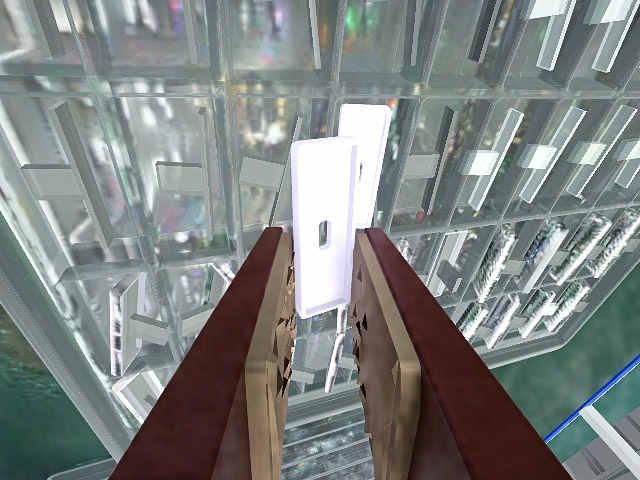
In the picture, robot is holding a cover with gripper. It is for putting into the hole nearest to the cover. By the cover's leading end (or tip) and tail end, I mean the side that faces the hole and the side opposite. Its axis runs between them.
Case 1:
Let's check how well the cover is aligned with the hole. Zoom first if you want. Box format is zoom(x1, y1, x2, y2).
zoom(80, 0, 430, 350)
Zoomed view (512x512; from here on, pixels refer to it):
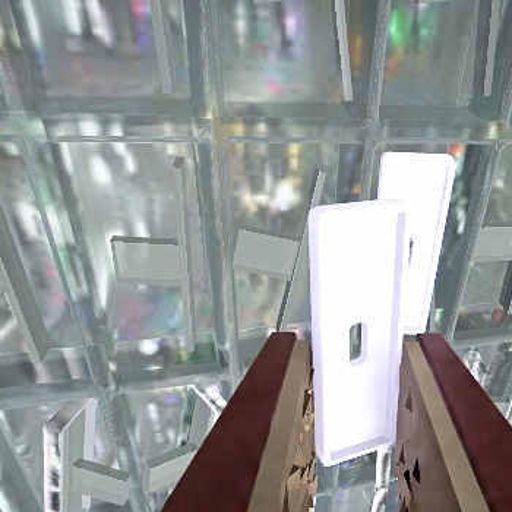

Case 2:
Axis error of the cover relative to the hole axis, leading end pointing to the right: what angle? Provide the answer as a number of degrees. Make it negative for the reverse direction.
-11

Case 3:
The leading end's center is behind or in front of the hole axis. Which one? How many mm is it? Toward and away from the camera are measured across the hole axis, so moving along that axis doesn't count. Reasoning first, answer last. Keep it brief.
Leading end at (352, 339), hole at (294, 269)
Gap along the axis ≈ 24.1 mm
Pushed straight in, it lands at (309, 256)
Its miss has a component of 5.4 px toward the viewer
Scale that way ≈ 5.17 px/mm
Offset = 5.4 / 5.17 = 1.0 mm
So: In front, 1.0 mm

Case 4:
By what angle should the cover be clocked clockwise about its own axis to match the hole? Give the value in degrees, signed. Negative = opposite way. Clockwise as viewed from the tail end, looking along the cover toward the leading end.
+1

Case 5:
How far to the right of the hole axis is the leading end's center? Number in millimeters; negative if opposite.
+3.3

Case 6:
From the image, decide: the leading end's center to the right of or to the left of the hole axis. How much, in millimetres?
Right, 3.3 mm

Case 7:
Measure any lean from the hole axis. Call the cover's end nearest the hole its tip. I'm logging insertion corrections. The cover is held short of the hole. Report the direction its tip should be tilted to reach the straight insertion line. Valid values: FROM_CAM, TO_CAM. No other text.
TO_CAM
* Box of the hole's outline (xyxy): [221, 142, 365, 370]
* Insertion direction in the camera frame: [-0.30, -0.60, 0.74]
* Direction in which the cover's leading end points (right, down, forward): [-0.45, -0.45, 0.77]
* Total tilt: 12°
